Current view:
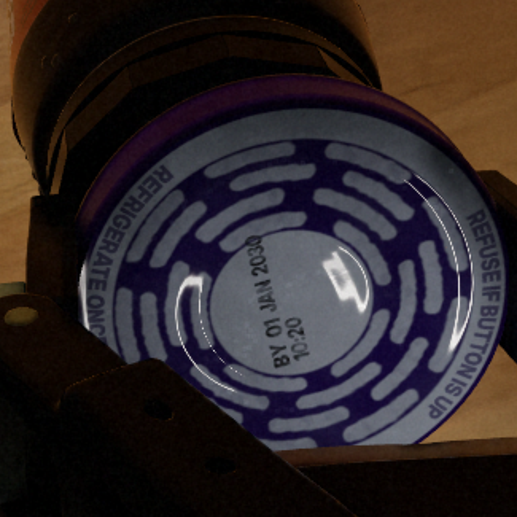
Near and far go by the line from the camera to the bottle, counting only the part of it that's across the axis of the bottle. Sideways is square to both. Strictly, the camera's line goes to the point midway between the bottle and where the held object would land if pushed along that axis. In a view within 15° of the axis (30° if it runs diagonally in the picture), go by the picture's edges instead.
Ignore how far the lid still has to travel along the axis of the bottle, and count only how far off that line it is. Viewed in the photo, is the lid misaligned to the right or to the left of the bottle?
Right
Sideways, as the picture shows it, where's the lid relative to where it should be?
Too far right
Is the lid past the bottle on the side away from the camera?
Yes
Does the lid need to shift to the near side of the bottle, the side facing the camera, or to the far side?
near
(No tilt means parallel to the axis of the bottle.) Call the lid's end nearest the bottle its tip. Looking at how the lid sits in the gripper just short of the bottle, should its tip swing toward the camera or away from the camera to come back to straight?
Its tip should swing 14° toward the camera.
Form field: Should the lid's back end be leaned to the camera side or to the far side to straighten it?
The back end should be leaned 14° to the far side.
